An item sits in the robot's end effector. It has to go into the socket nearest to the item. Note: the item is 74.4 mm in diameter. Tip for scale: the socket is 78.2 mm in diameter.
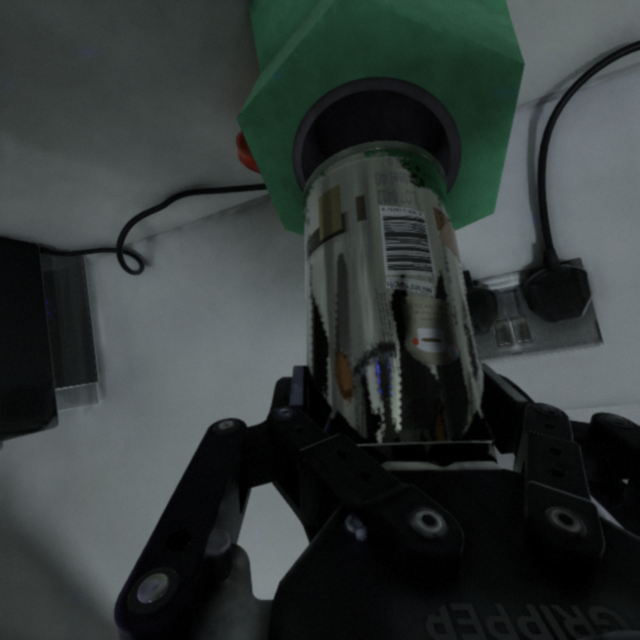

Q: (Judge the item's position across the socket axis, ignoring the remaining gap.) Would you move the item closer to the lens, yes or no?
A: Yes
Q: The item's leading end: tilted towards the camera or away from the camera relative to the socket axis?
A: Towards
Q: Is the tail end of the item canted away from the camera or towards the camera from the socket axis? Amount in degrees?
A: Away, 10 degrees
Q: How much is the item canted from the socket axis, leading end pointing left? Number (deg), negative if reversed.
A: +11
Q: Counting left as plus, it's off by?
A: -1.9 mm
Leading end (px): (372, 199)
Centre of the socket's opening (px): (372, 169)
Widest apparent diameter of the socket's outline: 149 px
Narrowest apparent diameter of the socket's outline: 135 px
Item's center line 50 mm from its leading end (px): (380, 283)
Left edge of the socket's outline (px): (301, 163)
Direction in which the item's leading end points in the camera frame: [-0.03, -0.93, 0.36]
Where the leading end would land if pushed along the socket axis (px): (374, 181)
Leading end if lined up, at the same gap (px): (370, 187)
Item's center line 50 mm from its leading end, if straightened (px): (362, 271)
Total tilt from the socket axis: 15 degrees
